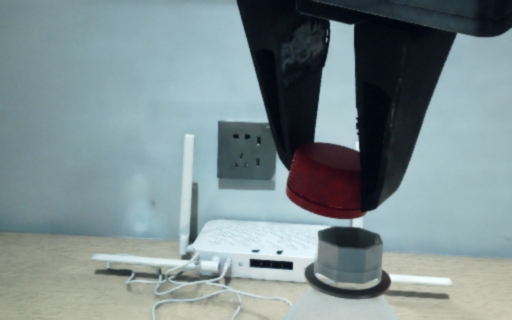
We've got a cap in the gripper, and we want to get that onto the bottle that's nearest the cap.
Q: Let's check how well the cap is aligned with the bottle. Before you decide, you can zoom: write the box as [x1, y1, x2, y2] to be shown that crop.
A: [240, 140, 420, 320]
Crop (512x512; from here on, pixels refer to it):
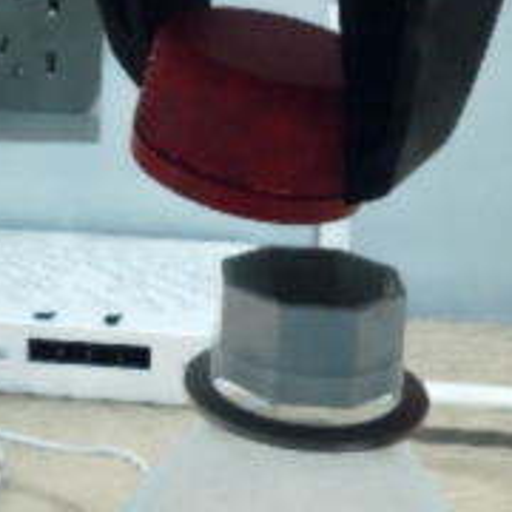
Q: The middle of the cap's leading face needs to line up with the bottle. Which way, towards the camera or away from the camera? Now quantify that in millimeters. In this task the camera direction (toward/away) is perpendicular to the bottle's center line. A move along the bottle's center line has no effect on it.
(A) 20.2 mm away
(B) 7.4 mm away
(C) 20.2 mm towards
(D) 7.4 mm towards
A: B
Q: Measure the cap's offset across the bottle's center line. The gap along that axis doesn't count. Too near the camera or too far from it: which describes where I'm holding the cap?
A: Too near the camera.
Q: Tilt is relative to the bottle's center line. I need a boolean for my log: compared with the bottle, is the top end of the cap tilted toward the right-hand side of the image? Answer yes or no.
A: yes
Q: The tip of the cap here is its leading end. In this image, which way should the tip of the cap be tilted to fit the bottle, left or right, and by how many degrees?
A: Right, 10 degrees
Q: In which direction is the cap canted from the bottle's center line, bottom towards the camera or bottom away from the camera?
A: Away
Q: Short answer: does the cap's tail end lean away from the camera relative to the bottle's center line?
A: No
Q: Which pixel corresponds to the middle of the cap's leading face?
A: (246, 166)
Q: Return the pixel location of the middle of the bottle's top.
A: (311, 275)
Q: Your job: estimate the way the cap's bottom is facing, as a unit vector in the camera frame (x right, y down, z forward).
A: [-0.17, 0.92, 0.35]
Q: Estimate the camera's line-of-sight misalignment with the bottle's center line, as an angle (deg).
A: 70 degrees
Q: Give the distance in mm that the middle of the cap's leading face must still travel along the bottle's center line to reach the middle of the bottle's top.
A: 16.6 mm
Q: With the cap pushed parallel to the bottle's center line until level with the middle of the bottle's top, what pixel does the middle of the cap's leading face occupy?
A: (239, 288)
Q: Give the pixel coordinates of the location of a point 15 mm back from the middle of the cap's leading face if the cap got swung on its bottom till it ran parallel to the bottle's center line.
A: (252, 51)
